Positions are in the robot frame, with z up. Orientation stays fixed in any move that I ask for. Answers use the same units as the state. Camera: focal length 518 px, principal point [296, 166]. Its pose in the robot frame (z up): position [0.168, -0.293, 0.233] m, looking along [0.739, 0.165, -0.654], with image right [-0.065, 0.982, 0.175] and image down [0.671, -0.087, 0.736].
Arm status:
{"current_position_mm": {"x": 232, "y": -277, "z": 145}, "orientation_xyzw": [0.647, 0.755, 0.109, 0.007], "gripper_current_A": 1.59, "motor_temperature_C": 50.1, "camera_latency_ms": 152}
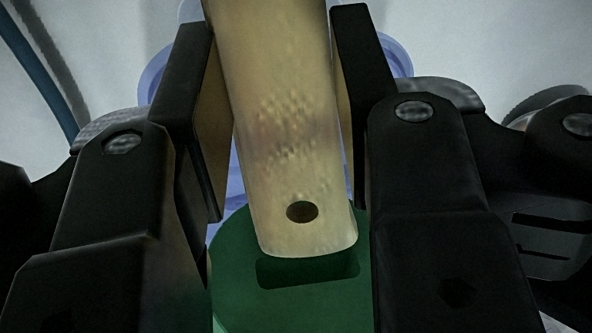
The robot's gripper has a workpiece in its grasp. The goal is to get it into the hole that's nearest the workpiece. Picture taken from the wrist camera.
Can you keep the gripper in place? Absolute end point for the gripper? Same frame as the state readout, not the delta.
{"x": 232, "y": -277, "z": 145}
